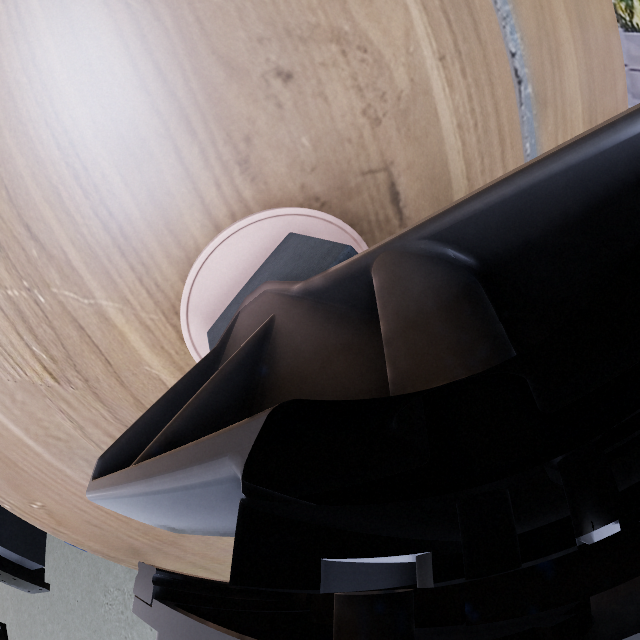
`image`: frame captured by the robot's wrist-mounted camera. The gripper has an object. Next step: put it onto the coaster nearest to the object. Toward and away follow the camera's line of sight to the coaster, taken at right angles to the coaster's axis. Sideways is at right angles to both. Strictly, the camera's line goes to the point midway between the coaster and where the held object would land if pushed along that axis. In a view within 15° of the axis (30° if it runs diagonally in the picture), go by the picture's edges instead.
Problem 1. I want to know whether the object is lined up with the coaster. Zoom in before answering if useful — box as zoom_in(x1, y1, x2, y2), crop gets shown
zoom_in(80, 140, 390, 450)
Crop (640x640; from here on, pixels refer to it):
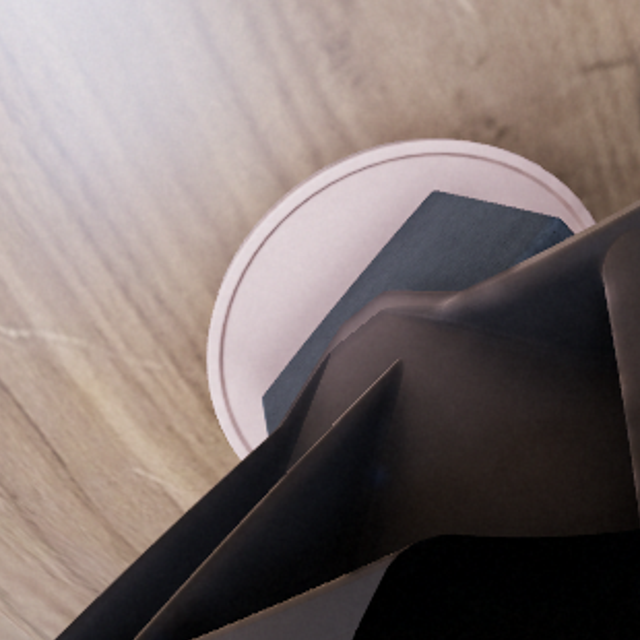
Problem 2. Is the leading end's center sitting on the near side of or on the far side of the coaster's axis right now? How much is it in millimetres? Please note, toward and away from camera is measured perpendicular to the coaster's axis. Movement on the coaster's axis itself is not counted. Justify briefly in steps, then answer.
Leading end at [437, 368], coaster at [427, 356]
Gap along the axis ≈ 7.2 mm
Pushed straight on, it lands at [427, 352]
Its miss has a component of 3.0 px to the near side
Scale that way ≈ 3.84 px/mm
Offset = 3.0 / 3.84 = 0.8 mm
So: 0.8 mm to the near side
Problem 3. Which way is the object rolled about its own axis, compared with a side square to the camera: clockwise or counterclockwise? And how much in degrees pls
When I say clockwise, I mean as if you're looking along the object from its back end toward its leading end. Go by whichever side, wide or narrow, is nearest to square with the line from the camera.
7° counterclockwise
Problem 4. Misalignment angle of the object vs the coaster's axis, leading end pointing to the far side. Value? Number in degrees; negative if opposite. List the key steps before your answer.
Leading end at [437, 368]
10 mm back along its center line: [453, 384]
If it were straight, that would be at [453, 392]
The difference has a component of 6.5 px to the near side
At about 4.09 px/mm, that's 6.5 / 4.09 = 1.6 mm
Its back end leans asin(1.6 / 10) = 9° that way, so its leading end points to the far side
So: 9
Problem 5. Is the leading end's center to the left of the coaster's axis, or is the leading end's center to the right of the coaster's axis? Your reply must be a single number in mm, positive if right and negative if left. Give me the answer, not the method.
0.4
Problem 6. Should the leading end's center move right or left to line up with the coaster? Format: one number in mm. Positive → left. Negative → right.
0.4
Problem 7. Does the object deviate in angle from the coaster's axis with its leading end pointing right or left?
Left
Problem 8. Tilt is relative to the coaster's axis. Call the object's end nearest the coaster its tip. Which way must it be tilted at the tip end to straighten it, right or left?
right
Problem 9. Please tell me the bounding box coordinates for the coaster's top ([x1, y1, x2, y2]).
[221, 151, 605, 513]
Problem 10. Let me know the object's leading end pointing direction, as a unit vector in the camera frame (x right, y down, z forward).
[-0.38, -0.32, 0.87]
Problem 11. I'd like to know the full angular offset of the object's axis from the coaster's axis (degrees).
10
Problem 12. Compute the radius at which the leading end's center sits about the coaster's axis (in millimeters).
0.9
